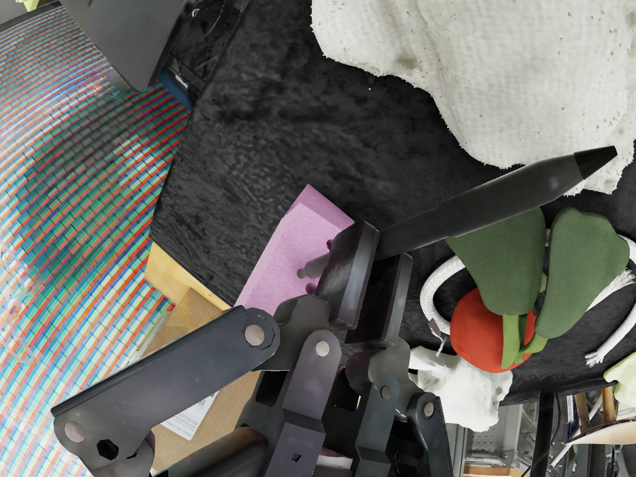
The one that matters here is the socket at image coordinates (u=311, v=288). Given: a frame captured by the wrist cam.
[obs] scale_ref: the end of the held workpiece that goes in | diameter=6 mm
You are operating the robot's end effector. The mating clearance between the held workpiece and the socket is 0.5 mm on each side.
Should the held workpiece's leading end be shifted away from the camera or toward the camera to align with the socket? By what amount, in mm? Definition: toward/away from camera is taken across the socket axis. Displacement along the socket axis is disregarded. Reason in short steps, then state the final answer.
Leading end at (301, 273), socket at (311, 288)
Gap along the axis ≈ 2.7 mm
Pushed straight in, it lands at (300, 274)
Its miss has a component of 7.2 px toward the camera
Scale that way ≈ 1.67 px/mm
Offset = 7.2 / 1.67 = 4.3 mm
Answer: Away, 4.3 mm
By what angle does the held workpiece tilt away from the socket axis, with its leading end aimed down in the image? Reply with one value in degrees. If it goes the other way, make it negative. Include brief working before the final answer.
Leading end at (301, 273)
50 mm back along its center line: (357, 254)
If it were straight, that would be at (350, 257)
The difference has a component of 1.4 px up in the image
At about 2.54 px/mm, that's 1.4 / 2.54 = 0.6 mm
Its tail end leans asin(0.6 / 50) = 1° that way, so its leading end points down in the image
Answer: +1
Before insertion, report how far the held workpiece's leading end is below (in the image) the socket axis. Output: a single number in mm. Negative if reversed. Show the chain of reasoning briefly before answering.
Leading end at (301, 273), socket at (311, 288)
Gap along the axis ≈ 2.7 mm
Pushed straight in, it lands at (300, 274)
Its miss has a component of 17.0 px up in the image
Scale that way ≈ 1.82 px/mm
Offset = 17.0 / 1.82 = 9.3 mm
Answer: -9.3
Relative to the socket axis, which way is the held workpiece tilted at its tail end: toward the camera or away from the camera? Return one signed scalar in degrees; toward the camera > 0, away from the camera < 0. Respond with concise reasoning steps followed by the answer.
If it were straight, the held workpiece would be seen about 24° from end-on
It's seen about 28° from end-on
Its tail end leans 28 - 24 = 4° away from the camera, so its leading end points toward the camera
Answer: -4
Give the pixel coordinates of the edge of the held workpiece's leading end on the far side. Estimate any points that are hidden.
(306, 272)
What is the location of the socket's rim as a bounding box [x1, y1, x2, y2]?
[305, 282, 317, 295]
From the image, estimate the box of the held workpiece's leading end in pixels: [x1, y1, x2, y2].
[296, 268, 306, 279]
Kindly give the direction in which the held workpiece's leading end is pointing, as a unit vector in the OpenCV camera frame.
[-0.48, 0.26, 0.84]
